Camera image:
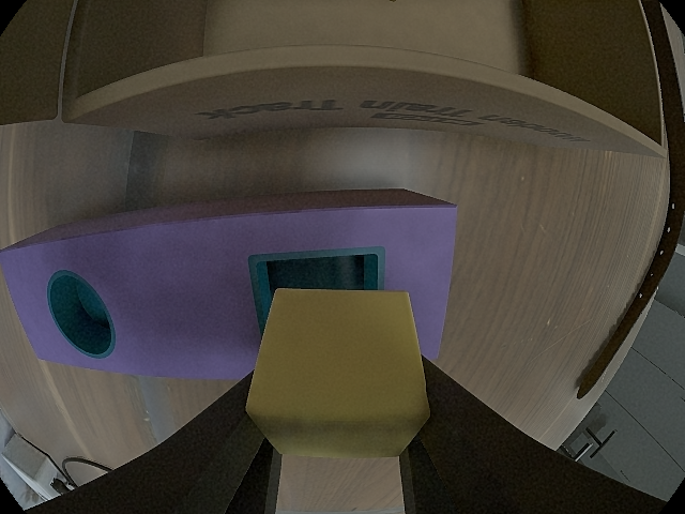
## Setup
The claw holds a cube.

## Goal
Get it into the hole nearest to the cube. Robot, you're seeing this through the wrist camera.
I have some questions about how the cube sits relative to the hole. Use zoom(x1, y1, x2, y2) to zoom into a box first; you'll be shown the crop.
zoom(140, 60, 480, 400)
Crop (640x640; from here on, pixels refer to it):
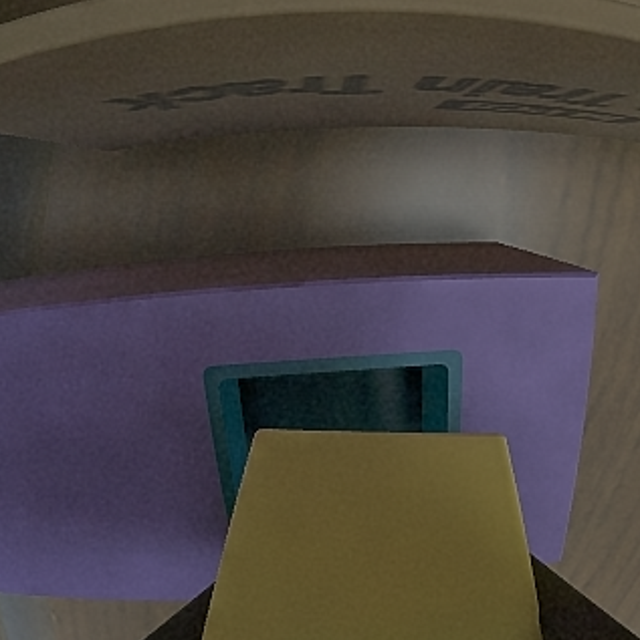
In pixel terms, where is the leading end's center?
(379, 507)
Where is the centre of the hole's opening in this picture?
(340, 473)
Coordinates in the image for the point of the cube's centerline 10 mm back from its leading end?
(377, 580)
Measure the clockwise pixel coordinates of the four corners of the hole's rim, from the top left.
(217, 379), (448, 363), (443, 546), (248, 563)
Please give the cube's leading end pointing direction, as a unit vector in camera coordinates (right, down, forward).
[0.02, -0.60, 0.80]
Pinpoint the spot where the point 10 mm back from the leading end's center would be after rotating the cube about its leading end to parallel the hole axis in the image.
(393, 561)
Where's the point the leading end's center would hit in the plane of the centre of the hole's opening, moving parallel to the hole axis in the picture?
(371, 472)
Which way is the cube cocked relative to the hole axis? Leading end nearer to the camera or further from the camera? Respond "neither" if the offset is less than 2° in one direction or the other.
Nearer
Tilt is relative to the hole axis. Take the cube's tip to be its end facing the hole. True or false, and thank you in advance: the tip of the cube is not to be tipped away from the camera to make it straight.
False
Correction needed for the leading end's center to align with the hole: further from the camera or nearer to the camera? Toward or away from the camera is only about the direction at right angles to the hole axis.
Nearer
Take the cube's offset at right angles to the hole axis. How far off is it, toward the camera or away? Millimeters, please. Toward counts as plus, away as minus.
-1 mm
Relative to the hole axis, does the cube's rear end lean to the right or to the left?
Left
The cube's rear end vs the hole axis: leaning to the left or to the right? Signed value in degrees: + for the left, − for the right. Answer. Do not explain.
11.2
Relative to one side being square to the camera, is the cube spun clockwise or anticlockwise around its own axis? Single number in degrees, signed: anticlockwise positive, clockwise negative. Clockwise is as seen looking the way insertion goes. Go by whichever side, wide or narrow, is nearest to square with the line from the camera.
0.9
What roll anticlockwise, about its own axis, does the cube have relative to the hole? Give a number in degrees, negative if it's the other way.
-0.7
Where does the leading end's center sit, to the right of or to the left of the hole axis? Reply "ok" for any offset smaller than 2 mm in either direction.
Right
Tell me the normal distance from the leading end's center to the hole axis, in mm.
4
